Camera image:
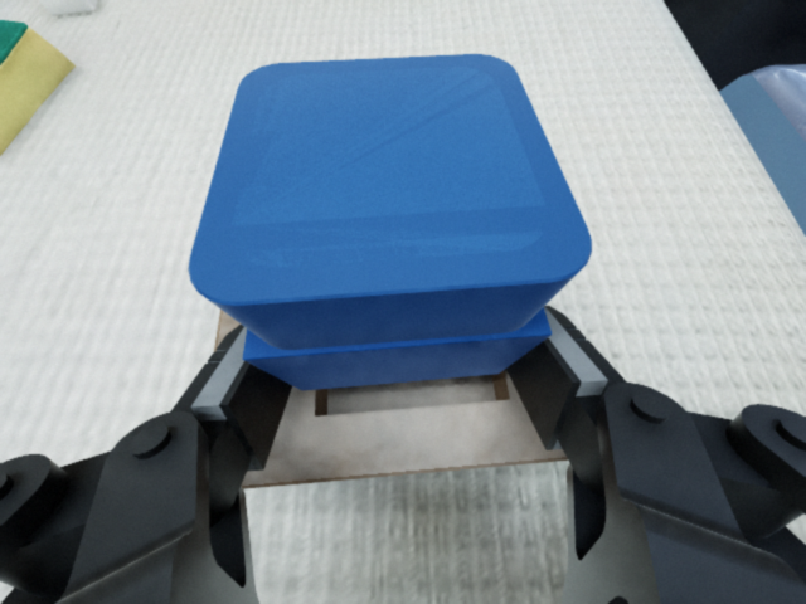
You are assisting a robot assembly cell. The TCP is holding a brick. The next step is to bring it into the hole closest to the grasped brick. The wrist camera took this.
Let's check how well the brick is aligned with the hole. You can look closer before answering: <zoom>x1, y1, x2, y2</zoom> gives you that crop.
<zoom>170, 50, 660, 540</zoom>
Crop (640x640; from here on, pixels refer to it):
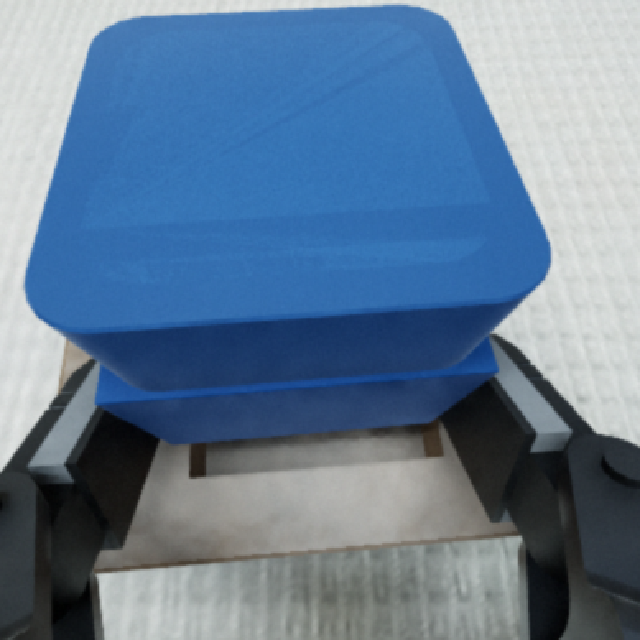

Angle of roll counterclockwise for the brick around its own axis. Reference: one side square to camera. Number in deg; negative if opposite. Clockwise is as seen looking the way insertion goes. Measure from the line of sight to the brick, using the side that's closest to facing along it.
1

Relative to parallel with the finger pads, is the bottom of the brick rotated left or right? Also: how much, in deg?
0°

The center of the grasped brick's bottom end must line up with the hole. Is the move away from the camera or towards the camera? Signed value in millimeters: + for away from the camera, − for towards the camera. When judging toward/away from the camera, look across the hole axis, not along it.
-7.1

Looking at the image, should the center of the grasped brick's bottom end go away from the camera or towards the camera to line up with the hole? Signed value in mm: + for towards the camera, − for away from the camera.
7.1

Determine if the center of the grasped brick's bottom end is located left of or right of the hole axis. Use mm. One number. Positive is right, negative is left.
-3.3

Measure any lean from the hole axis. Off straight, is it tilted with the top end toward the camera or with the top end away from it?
Top away

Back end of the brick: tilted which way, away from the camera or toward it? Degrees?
Away from the camera, 4°
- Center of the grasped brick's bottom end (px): (293, 318)
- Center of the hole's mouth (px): (307, 346)
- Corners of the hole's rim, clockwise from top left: (195, 257), (401, 241), (445, 456), (189, 478)
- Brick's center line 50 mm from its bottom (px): (285, 173)
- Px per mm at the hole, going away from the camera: 3.4
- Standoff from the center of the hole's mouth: 3.7 mm
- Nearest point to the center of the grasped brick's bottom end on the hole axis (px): (307, 342)
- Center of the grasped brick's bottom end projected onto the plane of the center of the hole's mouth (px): (294, 323)
